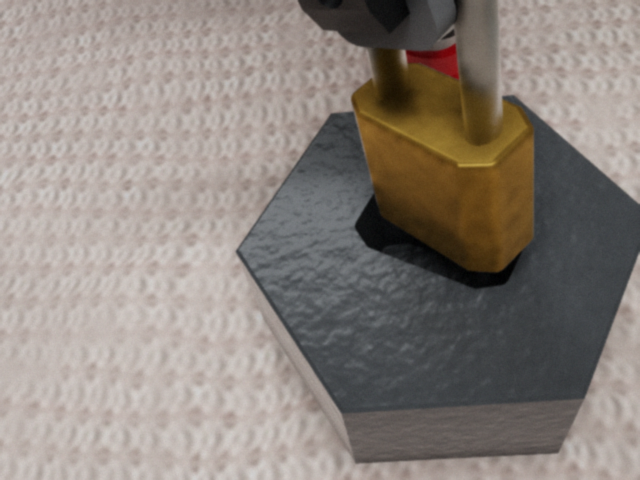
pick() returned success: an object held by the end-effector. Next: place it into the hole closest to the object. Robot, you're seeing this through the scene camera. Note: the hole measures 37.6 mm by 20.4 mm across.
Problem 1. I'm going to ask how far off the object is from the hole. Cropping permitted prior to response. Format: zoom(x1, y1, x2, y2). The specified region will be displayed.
zoom(260, 20, 620, 380)
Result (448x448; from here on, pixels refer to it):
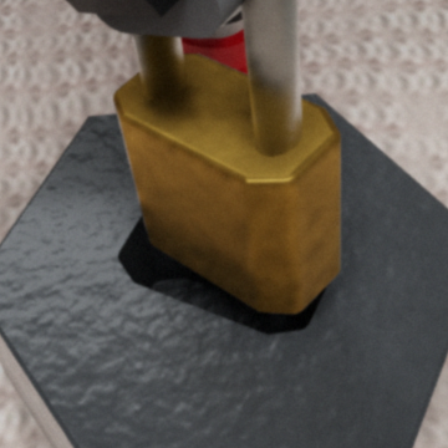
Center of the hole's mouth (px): (222, 264)
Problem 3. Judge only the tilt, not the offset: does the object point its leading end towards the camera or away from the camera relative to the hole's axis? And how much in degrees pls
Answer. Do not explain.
Towards, 5°
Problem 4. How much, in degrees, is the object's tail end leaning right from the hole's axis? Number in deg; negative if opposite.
-6
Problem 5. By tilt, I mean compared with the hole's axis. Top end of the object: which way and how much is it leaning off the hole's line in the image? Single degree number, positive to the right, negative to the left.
-6°
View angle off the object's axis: 40°
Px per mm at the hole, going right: 5.5
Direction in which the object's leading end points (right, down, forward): [0.22, 0.62, 0.75]
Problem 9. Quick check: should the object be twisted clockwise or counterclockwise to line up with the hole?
counterclockwise
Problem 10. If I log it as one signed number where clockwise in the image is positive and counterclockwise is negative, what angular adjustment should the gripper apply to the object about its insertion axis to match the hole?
-17°
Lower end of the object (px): (237, 246)
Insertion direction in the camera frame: [0.13, 0.55, 0.83]
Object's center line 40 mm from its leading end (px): (213, 65)
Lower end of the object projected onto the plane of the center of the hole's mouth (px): (236, 271)
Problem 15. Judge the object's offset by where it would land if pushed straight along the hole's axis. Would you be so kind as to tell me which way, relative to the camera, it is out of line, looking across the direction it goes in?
Toward the camera
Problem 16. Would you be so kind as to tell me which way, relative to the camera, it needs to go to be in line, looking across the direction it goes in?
Away from the camera
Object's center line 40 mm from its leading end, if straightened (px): (244, 80)
